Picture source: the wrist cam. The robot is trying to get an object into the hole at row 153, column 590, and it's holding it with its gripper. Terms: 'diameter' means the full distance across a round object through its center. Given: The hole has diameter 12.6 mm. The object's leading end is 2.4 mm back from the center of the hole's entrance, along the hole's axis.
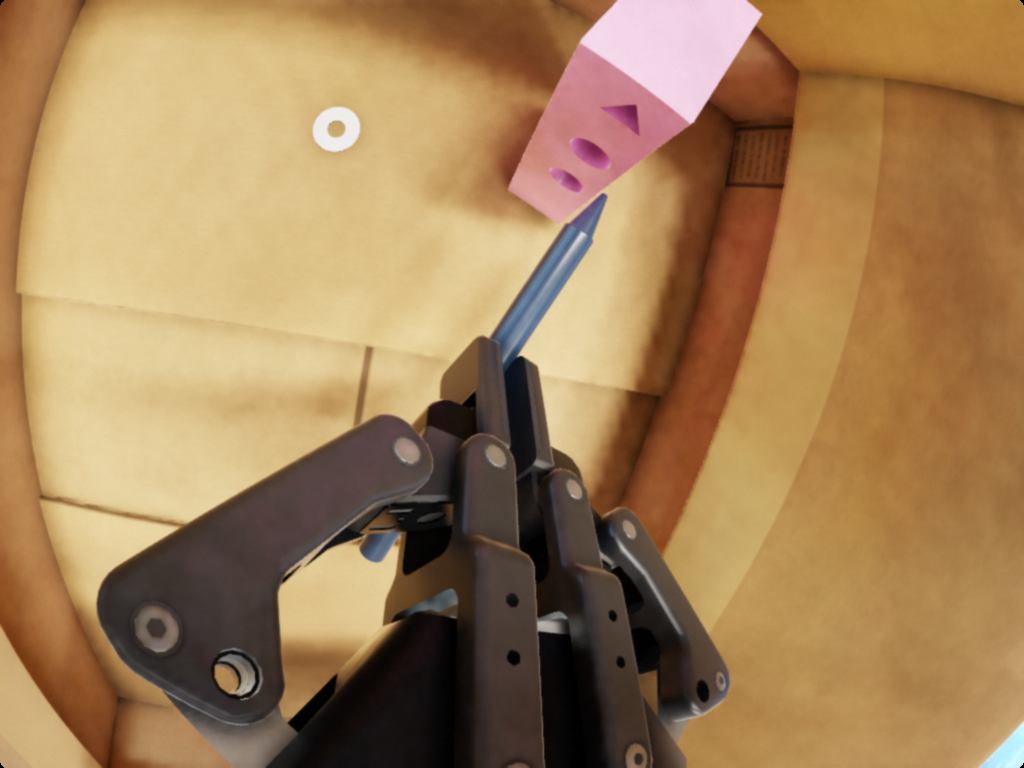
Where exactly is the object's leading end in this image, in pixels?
(605, 194)
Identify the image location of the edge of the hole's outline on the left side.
(570, 141)
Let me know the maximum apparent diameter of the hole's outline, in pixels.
47 px
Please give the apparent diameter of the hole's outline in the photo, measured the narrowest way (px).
21 px
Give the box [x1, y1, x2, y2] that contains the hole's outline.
[569, 137, 610, 169]
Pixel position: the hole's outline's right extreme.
(609, 166)
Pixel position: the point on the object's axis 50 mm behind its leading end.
(511, 334)
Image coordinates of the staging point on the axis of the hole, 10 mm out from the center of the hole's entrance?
(570, 180)
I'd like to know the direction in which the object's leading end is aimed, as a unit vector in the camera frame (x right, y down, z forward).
[0.55, -0.82, -0.17]
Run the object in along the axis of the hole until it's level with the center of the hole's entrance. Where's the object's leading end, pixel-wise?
(609, 188)
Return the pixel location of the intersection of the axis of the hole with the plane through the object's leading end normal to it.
(585, 160)
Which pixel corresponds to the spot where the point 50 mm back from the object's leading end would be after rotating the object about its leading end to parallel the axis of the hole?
(511, 335)
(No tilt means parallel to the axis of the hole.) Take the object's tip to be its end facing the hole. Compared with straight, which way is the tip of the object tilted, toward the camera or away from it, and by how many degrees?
Toward the camera, 6°
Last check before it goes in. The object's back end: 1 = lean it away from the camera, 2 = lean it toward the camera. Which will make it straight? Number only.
2
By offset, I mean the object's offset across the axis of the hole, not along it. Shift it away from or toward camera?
Toward
